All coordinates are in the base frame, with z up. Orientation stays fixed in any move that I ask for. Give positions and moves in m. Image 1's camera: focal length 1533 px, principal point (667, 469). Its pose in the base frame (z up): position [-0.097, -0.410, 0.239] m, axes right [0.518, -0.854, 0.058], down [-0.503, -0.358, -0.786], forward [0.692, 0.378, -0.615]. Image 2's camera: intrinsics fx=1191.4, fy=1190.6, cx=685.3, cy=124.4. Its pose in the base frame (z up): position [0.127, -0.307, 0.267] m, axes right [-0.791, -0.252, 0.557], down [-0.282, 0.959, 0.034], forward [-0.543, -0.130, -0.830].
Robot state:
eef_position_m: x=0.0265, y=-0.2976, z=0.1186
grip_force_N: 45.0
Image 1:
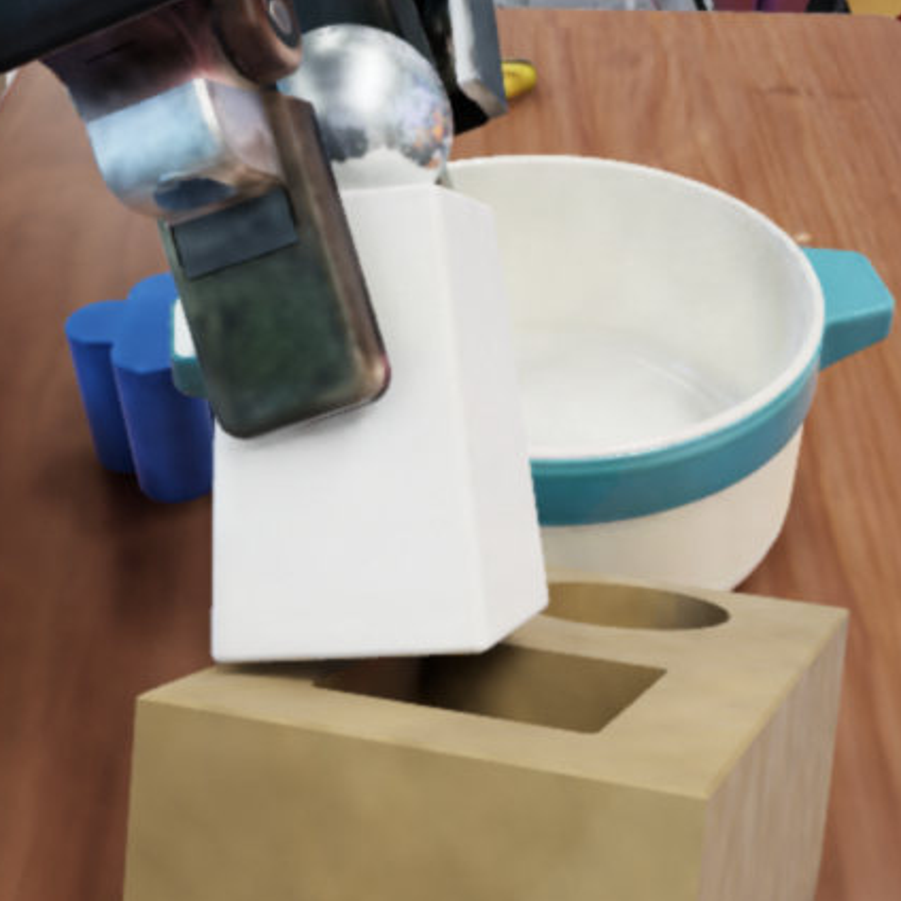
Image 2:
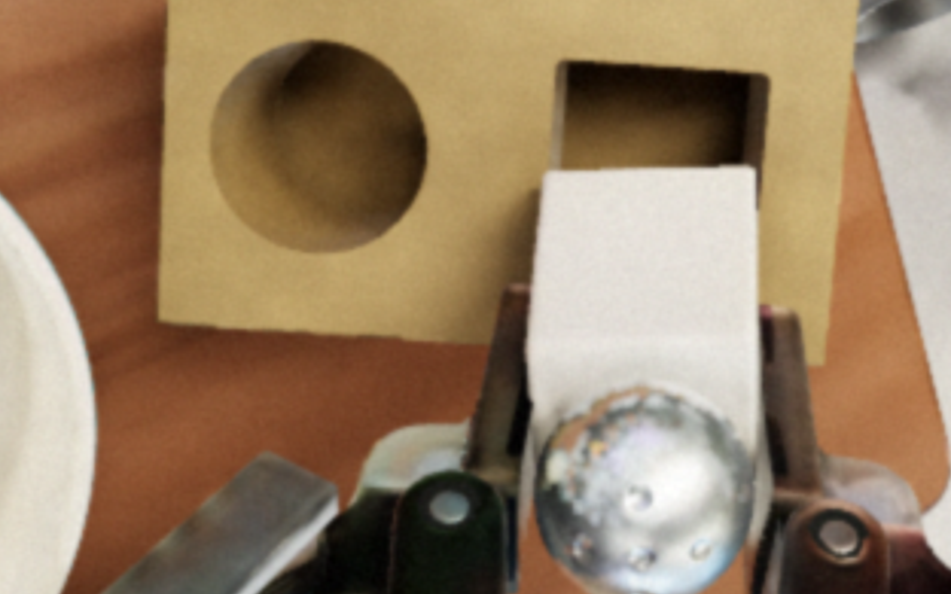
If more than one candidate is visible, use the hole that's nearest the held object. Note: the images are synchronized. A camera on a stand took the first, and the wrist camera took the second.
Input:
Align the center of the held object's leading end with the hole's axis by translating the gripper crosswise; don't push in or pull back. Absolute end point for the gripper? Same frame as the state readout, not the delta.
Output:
x=0.0311, y=-0.3123, z=0.1200

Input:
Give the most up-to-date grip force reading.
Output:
45.0 N

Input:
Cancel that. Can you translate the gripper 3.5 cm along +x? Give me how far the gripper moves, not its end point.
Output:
x=0.0350, y=0.0000, z=0.0000
